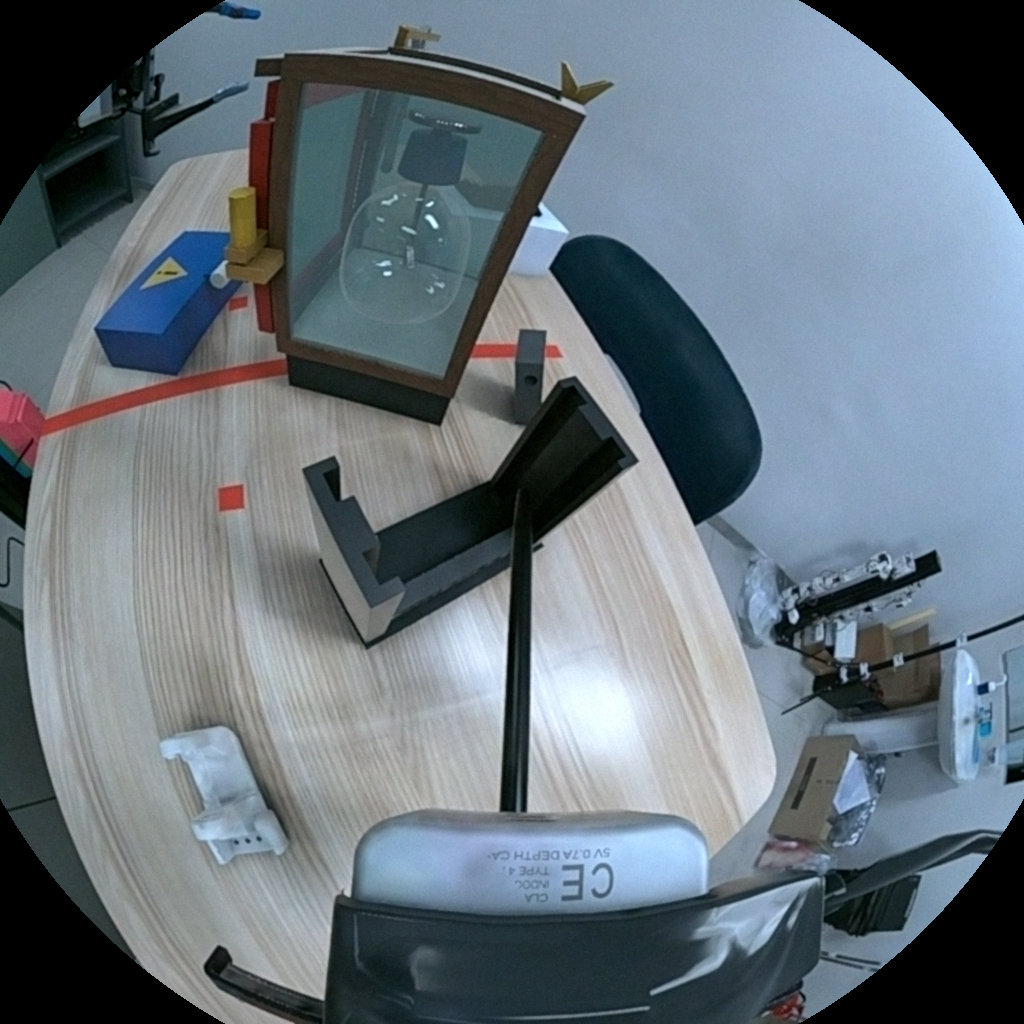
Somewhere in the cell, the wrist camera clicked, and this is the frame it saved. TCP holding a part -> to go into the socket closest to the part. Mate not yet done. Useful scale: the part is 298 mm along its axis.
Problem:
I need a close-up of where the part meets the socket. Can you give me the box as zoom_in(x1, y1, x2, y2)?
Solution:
zoom_in(380, 340, 620, 580)
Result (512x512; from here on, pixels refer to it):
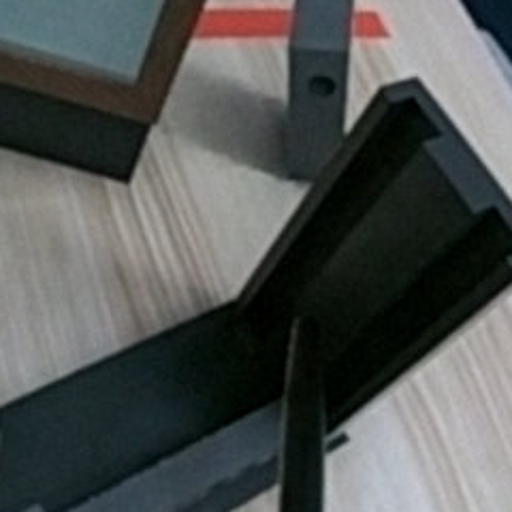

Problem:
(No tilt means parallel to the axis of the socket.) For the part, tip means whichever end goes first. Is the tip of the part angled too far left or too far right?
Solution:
Too far left

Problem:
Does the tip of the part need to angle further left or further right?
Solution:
Further right

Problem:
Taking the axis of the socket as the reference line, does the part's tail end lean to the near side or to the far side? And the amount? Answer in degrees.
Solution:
14° to the near side

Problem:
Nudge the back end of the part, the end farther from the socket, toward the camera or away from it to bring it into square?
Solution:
Away from it

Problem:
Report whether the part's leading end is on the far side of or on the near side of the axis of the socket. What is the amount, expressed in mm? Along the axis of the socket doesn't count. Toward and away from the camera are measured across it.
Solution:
6.1 mm to the near side

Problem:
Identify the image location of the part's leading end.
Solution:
[306, 320]

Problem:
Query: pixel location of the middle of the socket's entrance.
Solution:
[321, 86]

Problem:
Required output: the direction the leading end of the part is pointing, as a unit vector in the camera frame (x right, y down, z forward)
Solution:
[0.04, -0.76, 0.65]

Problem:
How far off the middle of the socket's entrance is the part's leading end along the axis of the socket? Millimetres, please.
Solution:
101.7 mm

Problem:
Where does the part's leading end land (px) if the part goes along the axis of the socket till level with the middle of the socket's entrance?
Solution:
[331, 75]
